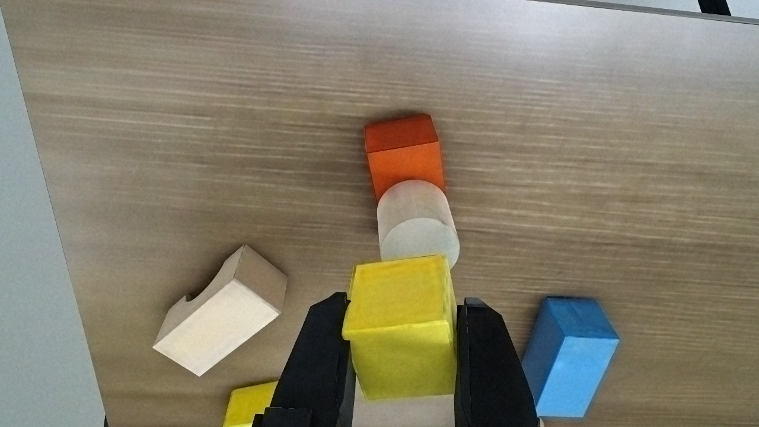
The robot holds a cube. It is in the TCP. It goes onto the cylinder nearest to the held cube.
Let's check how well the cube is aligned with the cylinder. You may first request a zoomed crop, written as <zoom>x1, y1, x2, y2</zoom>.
<zoom>300, 170, 530, 400</zoom>
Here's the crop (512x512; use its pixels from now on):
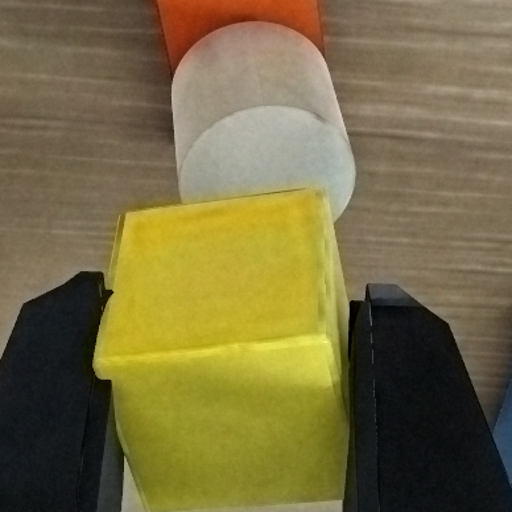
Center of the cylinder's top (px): [267, 182]
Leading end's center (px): [239, 275]
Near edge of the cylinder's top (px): [256, 107]
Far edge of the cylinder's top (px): [278, 252]
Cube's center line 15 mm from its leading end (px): [236, 350]
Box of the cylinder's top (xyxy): [179, 106, 355, 252]
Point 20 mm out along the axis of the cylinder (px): [282, 259]
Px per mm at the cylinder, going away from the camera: 4.9
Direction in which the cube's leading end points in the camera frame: [0.08, -0.54, 0.84]
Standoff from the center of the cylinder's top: 26.7 mm
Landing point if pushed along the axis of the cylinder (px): [225, 169]
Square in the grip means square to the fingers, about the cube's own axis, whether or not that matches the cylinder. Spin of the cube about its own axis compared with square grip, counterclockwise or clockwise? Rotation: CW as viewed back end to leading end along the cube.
Counterclockwise
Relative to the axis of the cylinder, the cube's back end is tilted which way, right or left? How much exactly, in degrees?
7° left
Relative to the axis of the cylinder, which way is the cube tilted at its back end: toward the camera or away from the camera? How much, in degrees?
1° away
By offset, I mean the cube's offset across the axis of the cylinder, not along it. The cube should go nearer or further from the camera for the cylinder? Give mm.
Further, 3.9 mm.
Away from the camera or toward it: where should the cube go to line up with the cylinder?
Away from it
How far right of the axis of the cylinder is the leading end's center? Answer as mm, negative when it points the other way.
-6.6
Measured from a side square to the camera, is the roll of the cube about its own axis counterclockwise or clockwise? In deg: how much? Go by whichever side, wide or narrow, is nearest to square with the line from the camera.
13° counterclockwise
